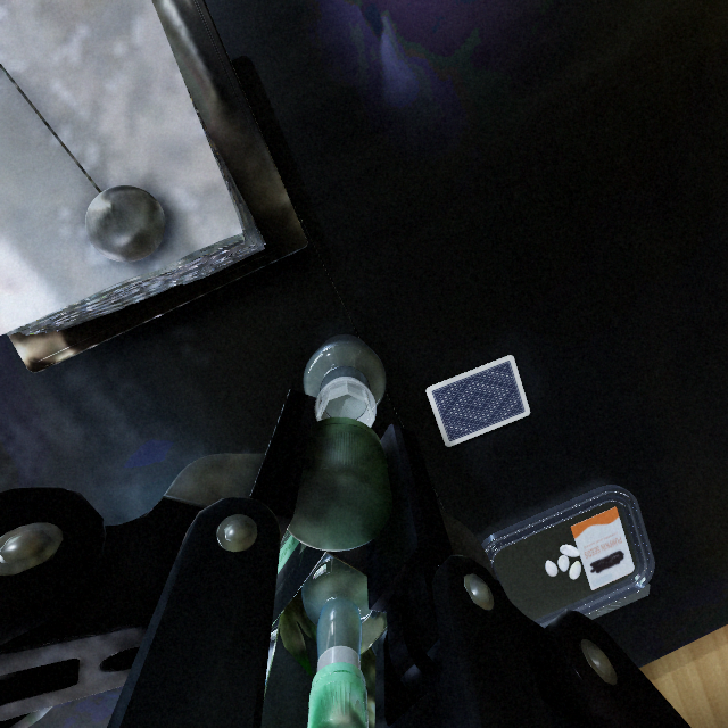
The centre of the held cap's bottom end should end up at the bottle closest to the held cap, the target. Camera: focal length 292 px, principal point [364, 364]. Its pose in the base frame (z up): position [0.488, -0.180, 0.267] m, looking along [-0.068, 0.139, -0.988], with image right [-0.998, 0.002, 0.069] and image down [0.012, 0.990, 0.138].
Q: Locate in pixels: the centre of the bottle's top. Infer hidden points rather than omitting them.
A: [345, 418]

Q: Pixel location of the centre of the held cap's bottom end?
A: [338, 454]

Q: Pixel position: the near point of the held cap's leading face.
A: [338, 416]

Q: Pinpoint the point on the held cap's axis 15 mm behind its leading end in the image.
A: [337, 495]

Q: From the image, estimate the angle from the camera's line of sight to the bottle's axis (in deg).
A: 18

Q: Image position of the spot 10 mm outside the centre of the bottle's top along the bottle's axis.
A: [346, 428]

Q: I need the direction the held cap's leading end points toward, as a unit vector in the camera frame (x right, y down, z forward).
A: [-0.05, -0.36, 0.93]

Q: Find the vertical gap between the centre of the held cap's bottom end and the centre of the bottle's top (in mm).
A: 21.9

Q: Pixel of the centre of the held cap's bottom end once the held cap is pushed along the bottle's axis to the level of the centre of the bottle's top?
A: [339, 427]

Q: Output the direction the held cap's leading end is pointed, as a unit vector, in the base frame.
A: [-0.01, -0.22, -0.97]

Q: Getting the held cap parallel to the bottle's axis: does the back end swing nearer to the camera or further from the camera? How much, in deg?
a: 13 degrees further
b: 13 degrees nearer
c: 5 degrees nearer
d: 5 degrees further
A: b

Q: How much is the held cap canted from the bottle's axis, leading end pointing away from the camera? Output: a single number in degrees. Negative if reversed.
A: -13

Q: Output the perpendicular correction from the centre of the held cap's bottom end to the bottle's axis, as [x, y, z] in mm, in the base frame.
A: [-2.2, -3.3, 0.0]

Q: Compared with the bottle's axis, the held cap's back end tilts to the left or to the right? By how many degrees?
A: 1 degree left

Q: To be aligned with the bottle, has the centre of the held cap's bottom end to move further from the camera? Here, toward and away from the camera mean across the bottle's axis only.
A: no

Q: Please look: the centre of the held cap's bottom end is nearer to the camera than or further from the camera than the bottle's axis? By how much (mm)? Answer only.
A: 3.3 mm further

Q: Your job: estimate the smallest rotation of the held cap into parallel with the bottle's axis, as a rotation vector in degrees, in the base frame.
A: [13, -1, 0]
